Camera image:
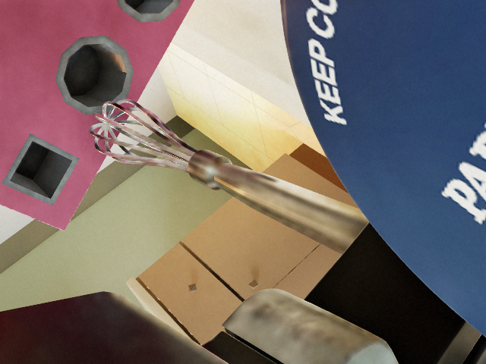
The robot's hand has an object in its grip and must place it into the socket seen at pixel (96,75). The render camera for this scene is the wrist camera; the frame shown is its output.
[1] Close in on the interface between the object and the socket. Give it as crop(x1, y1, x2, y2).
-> crop(0, 0, 240, 240)
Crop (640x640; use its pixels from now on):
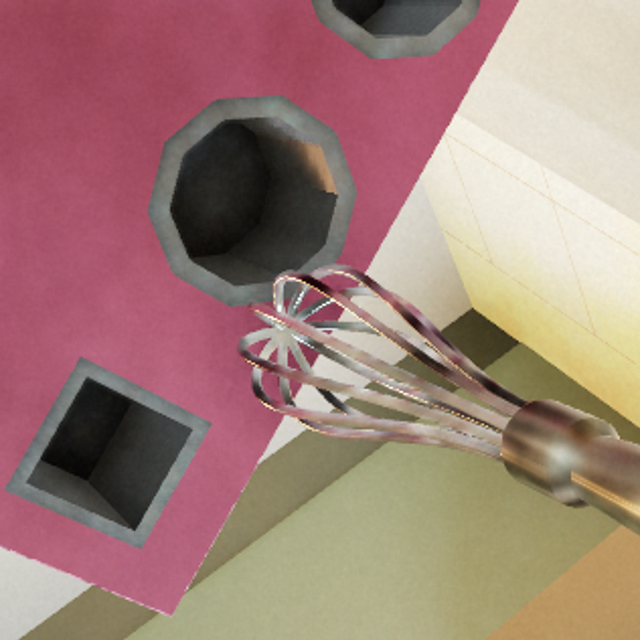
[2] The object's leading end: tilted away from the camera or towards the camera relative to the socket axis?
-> towards
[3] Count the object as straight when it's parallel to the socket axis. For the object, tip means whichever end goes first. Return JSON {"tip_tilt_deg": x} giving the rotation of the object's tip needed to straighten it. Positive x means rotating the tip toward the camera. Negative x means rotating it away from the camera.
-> {"tip_tilt_deg": -5}
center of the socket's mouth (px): (256, 202)
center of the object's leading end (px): (284, 328)
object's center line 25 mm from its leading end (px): (382, 372)
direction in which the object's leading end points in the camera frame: [-0.61, -0.27, 0.75]
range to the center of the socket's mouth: 20.1 cm
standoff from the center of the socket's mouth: 16 mm
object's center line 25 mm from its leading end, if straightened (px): (364, 367)
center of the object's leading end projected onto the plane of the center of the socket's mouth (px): (242, 307)
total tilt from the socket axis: 5°
